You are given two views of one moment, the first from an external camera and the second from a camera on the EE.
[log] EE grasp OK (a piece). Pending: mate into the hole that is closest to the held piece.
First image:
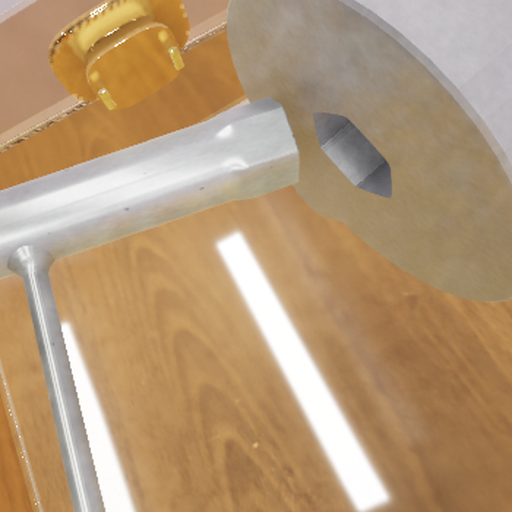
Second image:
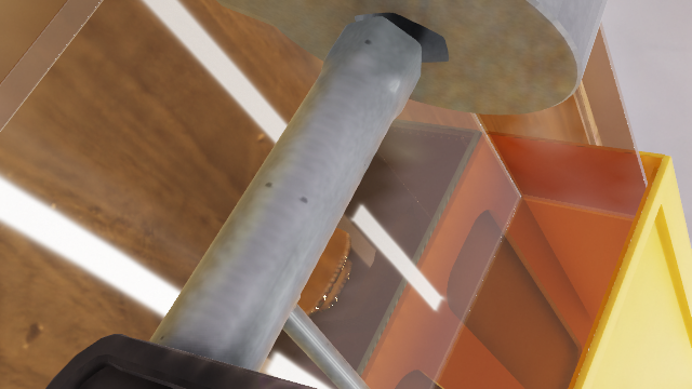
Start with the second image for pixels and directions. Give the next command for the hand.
Tilt the piece's tail end 7° right and 21° away from the camera, pivoting on its leading end. Shift the piece 2.5 mm right and 9.9 mm away from the camera. Then guide it straight in.
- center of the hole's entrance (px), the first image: [351, 154]
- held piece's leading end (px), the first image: [283, 139]
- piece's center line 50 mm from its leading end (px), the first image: [25, 226]
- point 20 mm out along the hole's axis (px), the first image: [268, 225]
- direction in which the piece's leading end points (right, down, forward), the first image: [0.95, -0.32, 0.00]
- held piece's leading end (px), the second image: [383, 51]
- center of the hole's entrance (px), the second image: [402, 39]
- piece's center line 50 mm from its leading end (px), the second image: [252, 273]
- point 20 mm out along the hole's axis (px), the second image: [367, 128]
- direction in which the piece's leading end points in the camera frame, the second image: [0.42, -0.77, 0.48]
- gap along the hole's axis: 7.7 mm
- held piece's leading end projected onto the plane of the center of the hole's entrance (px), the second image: [397, 14]
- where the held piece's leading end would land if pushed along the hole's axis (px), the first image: [315, 112]
